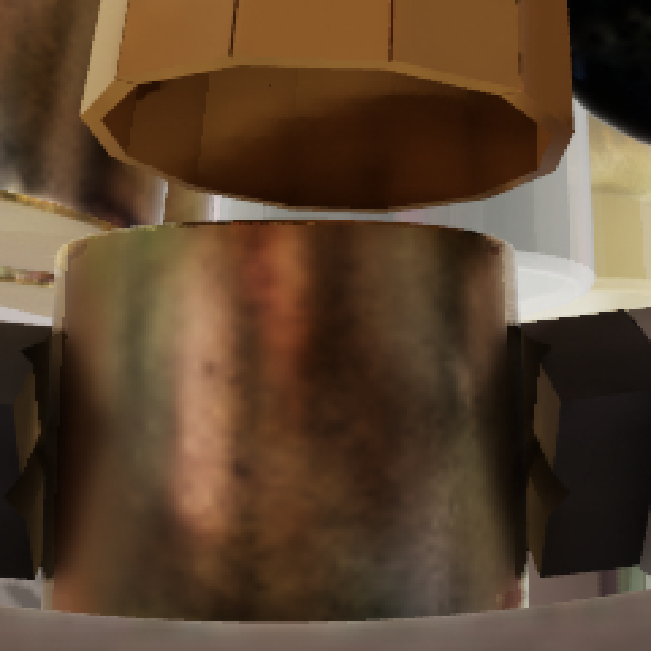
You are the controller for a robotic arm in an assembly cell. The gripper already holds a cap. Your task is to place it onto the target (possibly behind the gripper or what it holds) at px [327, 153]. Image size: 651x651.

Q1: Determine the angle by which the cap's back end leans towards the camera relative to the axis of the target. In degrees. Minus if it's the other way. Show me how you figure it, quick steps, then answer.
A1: Leading end at [286, 267]
30 mm back along its center line: [286, 598]
If it were straight, that would be at [259, 598]
The difference has a component of 0.9 px further from the camera
At about 1.4 px/mm, that's 0.9 / 1.4 = 0.6 mm
Its back end leans asin(0.6 / 30) = 1° that way, so its leading end points nearer to the camera
Answer: -1
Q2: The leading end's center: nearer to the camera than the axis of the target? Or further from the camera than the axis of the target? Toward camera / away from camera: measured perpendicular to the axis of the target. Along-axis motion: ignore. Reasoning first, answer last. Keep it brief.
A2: Leading end at [286, 267], target at [327, 153]
Gap along the axis ≈ 4.0 mm
Pushed straight on, it lands at [289, 224]
Its miss has a component of 72.4 px further from the camera
Scale that way ≈ 3.31 px/mm
Offset = 72.4 / 3.31 = 21.9 mm
Answer: further
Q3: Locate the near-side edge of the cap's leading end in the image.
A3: [286, 217]
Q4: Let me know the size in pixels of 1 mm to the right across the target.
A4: 14.4
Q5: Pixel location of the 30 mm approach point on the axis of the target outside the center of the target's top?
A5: [297, 583]
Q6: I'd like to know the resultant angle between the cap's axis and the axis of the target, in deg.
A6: 4
